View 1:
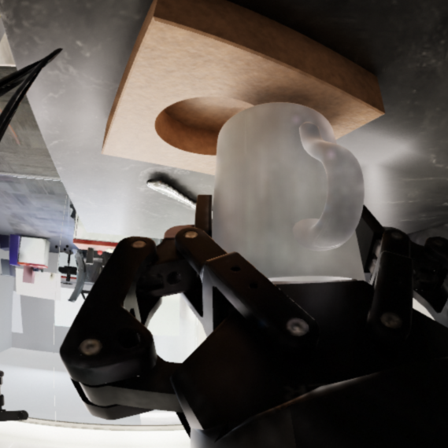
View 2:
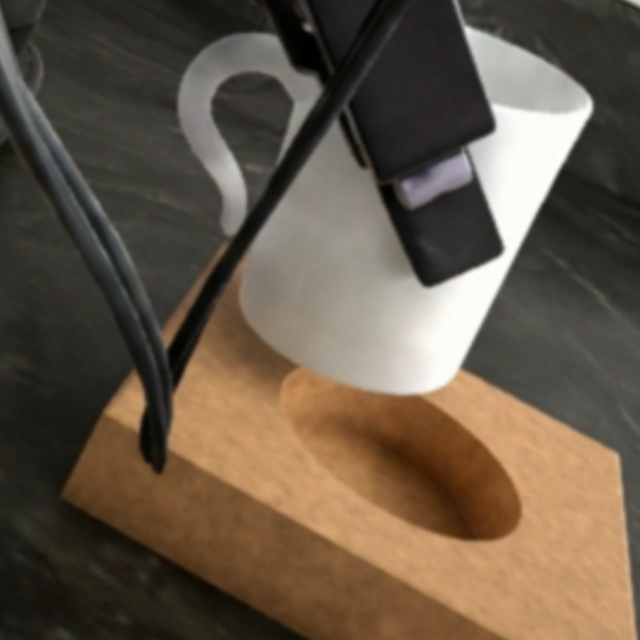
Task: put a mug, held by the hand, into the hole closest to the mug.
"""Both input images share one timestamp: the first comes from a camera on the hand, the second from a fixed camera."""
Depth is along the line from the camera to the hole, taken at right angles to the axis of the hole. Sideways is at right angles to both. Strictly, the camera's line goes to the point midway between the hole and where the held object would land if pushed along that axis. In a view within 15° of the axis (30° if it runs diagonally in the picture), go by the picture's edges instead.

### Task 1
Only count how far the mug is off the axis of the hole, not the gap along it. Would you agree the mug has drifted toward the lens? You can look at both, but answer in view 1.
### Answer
Yes
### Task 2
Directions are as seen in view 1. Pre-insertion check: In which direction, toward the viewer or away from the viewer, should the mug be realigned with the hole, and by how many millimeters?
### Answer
Away from the viewer, 9.8 mm
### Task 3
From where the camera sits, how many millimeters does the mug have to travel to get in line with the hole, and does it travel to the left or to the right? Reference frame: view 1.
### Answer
35.3 mm, to the left
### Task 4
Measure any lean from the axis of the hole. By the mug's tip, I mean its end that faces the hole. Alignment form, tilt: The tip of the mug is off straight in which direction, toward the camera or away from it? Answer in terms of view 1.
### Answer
The tip is off straight by 8.3° away from the camera.
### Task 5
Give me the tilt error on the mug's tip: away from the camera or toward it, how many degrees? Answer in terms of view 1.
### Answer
Away from the camera, 8.3°
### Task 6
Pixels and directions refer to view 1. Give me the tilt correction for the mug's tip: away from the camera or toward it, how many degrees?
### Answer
Toward the camera, 8.3°
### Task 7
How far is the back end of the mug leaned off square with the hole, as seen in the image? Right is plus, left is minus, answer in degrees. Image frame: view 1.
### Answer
1.6°
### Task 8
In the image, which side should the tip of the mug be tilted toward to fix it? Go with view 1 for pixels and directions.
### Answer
Right
